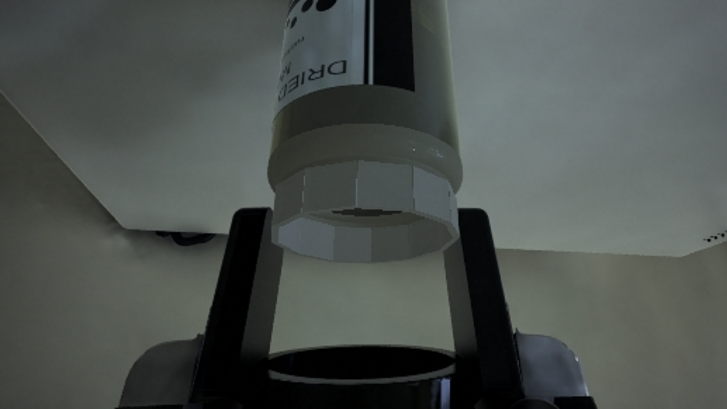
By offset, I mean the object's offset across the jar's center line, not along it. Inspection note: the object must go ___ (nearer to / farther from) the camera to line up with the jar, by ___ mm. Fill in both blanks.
Nearer to, 8.6 mm
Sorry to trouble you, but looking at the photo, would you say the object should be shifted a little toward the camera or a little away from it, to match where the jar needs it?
toward
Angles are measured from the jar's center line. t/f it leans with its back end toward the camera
false
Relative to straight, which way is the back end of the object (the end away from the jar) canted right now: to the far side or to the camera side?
Far side
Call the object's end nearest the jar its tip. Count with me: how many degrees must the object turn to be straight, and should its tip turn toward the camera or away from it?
12.5 degrees, away from the camera.
